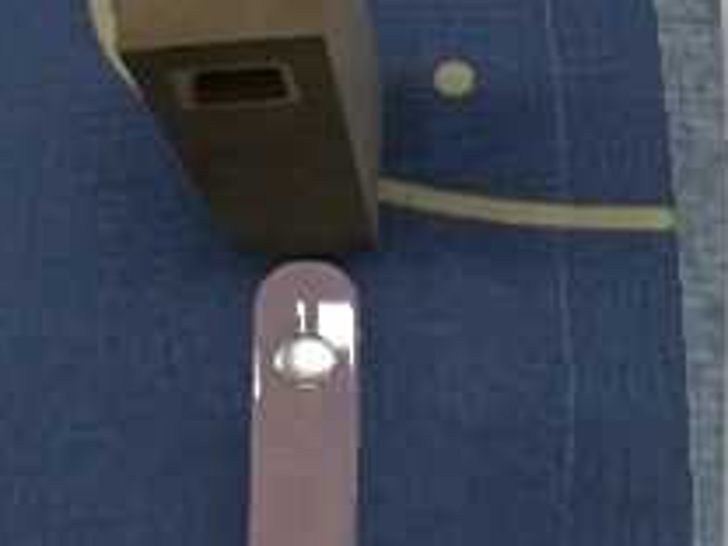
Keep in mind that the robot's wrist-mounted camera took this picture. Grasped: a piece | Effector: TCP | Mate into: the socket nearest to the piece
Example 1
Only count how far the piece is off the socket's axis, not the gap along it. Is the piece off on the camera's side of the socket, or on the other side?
the camera's side
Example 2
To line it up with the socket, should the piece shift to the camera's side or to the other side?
the other side
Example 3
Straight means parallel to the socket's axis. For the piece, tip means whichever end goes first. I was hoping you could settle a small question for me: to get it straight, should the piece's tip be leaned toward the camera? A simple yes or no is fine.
No
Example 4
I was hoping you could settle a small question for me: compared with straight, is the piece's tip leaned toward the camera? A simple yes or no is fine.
Yes
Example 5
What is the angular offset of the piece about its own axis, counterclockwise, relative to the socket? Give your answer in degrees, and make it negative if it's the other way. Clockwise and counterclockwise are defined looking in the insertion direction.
-5
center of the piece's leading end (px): [309, 267]
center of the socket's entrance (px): [234, 86]
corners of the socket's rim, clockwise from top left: [175, 74], [279, 65], [290, 100], [192, 106]
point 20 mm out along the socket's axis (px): [226, 233]
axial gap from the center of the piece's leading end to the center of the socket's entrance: 25 mm
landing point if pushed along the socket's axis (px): [315, 75]
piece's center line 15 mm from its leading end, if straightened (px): [305, 394]
